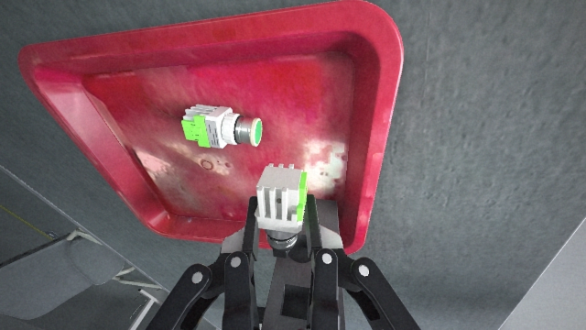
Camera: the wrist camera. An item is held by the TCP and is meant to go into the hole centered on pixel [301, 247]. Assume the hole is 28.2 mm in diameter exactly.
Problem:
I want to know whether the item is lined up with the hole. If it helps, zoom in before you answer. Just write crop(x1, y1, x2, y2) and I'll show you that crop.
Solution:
crop(220, 160, 390, 330)
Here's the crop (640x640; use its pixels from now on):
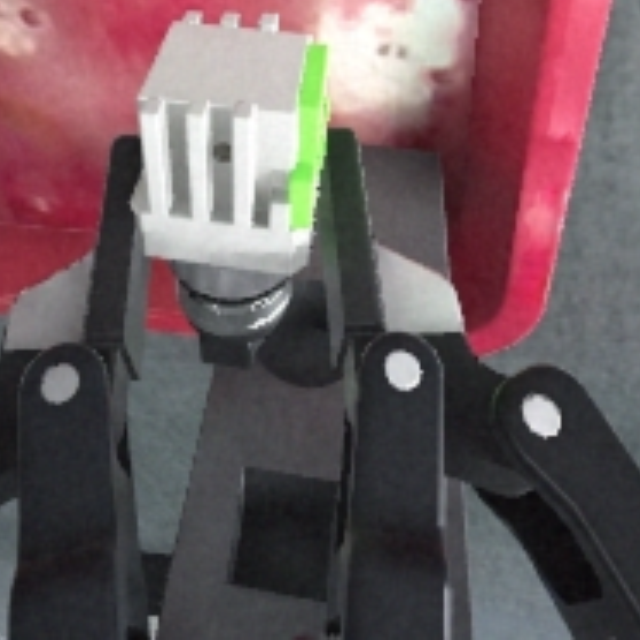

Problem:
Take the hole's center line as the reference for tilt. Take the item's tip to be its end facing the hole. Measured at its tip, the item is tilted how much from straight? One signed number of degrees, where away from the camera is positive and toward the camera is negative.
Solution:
-2.0°

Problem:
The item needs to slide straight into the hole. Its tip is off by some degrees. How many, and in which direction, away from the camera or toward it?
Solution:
2.0 degrees, toward the camera.

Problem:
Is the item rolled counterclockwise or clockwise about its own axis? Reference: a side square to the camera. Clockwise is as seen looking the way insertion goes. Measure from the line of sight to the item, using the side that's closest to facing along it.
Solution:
clockwise

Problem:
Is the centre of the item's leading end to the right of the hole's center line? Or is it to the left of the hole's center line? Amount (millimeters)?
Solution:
left, 16.9 mm

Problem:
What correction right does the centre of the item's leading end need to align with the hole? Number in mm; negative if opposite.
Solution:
+16.9

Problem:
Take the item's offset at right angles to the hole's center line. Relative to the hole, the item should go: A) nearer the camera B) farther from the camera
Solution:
B

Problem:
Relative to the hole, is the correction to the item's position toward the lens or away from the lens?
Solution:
Away from the lens

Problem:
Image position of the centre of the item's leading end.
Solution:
[234, 323]

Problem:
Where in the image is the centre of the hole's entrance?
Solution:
[307, 329]

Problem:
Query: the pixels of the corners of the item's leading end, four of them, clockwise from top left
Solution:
[219, 278], [267, 285], [251, 373], [198, 365]

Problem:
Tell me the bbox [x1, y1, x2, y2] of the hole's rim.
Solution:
[250, 278, 365, 387]

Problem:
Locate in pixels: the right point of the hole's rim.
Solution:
[365, 333]

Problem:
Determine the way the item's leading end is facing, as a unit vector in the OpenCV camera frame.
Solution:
[-0.03, 0.84, 0.54]

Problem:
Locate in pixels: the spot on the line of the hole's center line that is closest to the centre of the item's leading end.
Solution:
[311, 290]

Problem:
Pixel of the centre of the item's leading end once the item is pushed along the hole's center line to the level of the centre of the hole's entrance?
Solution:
[234, 362]

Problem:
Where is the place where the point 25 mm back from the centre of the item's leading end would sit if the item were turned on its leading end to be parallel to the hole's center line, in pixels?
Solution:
[234, 252]

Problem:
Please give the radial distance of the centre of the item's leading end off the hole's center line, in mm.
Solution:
19.2 mm
